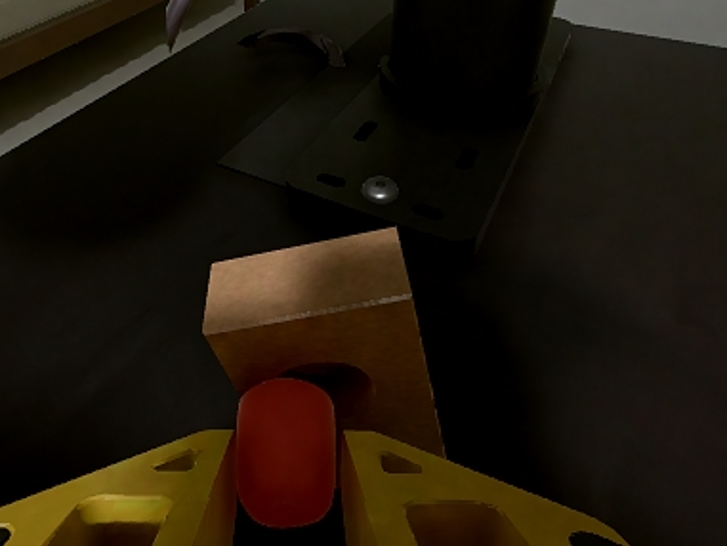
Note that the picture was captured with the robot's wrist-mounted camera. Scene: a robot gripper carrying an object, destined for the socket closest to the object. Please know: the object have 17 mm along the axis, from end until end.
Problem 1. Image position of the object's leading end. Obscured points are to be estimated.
(286, 406)
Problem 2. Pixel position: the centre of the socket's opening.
(322, 393)
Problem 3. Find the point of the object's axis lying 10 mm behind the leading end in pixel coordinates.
(285, 464)
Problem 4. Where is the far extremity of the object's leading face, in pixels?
(288, 435)
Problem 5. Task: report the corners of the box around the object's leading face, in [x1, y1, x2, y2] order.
[239, 376, 333, 434]
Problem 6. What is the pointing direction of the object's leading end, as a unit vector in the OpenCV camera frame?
[0.01, -0.54, 0.84]
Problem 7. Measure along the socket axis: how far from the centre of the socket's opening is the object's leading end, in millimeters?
3 mm
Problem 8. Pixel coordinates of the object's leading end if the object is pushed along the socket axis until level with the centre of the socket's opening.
(286, 388)
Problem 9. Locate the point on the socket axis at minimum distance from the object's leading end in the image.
(323, 412)
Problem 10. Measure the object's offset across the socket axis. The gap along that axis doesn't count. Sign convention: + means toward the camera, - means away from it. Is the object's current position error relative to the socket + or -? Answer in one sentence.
The error is +.
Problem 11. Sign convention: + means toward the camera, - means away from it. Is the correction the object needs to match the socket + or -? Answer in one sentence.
The correction is -.
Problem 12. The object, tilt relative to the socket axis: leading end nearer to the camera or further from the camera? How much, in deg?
5° further
